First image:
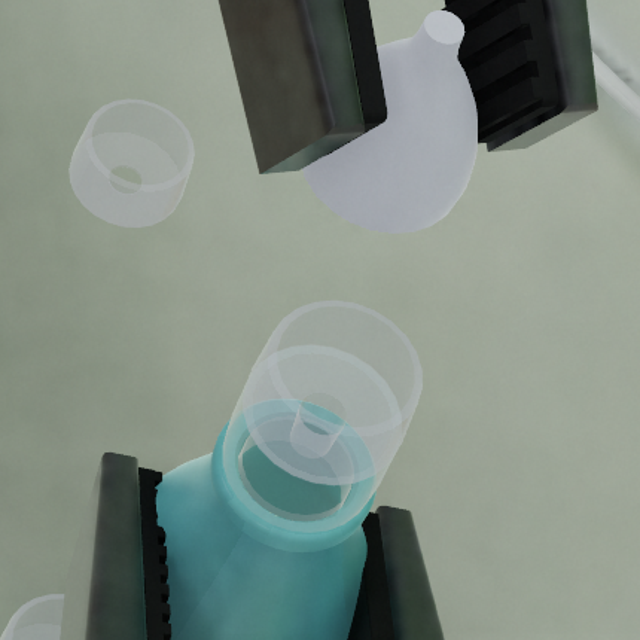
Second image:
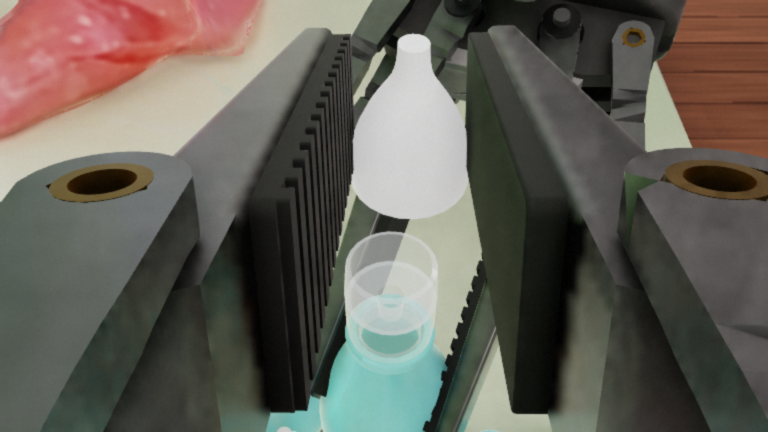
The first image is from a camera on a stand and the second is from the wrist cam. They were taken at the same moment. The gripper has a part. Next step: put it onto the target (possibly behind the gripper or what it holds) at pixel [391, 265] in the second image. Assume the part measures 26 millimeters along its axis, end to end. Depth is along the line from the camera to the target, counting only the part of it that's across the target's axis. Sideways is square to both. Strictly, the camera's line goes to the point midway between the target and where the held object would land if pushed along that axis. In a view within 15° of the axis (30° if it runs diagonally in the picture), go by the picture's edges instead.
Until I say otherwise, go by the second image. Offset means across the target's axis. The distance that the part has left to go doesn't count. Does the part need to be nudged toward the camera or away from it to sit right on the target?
Away from it
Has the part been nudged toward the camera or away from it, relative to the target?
Toward it
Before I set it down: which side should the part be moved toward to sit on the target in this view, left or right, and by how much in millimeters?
Left, 2.9 millimeters
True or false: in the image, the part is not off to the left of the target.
True
